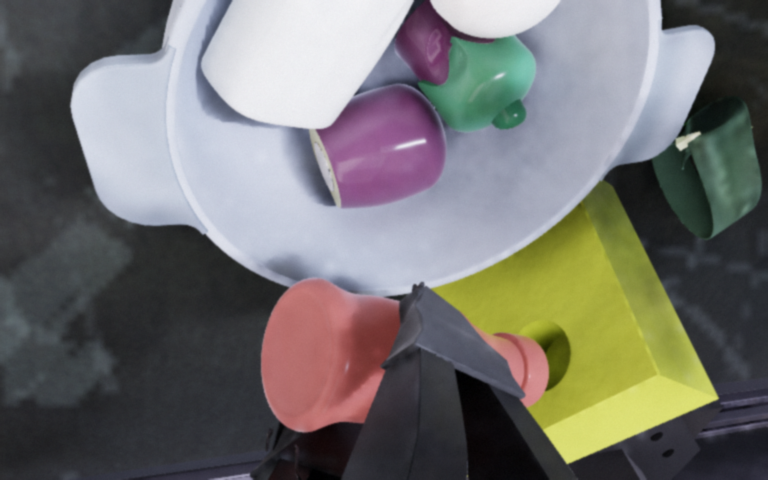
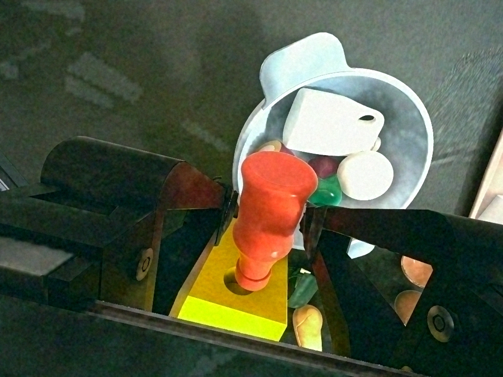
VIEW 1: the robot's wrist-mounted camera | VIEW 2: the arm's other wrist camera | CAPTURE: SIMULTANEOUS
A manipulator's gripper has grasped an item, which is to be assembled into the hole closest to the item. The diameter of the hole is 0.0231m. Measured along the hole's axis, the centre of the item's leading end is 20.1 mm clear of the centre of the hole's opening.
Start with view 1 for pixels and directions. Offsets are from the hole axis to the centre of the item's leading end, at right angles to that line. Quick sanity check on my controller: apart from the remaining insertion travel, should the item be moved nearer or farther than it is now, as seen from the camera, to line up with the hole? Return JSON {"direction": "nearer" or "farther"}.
{"direction": "farther"}
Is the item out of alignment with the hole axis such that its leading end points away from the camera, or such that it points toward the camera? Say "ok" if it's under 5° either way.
ok
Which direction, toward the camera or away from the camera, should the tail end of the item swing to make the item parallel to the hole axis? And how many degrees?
2° away
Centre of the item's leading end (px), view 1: (520, 371)
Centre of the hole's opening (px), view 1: (538, 355)
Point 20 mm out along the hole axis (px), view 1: (498, 341)
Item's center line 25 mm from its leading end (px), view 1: (460, 366)
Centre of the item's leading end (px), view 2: (251, 275)
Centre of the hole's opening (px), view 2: (240, 280)
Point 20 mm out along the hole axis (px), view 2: (247, 259)
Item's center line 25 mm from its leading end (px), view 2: (259, 248)
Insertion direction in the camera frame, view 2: [-0.24, 0.85, 0.48]
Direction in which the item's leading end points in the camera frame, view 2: [-0.16, 0.80, 0.58]
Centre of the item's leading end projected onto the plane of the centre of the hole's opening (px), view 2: (243, 297)
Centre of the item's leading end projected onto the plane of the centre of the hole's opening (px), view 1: (562, 384)
